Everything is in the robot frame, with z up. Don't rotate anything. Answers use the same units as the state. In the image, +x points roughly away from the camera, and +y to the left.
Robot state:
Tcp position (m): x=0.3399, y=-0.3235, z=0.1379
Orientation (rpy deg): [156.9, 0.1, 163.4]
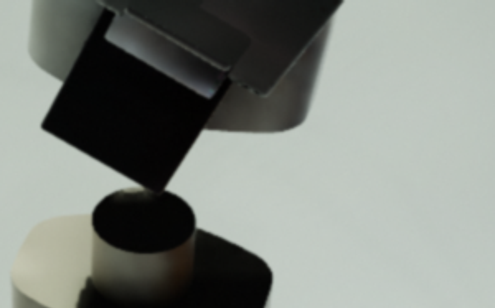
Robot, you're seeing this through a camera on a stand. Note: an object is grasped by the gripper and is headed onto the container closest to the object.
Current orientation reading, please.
[156.9, 0.1, 163.4]

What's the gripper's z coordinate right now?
0.1379

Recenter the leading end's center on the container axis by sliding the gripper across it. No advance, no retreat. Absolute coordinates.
x=0.3431, y=-0.3194, z=0.1379

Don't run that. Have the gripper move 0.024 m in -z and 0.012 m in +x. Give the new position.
x=0.3519, y=-0.3235, z=0.1139
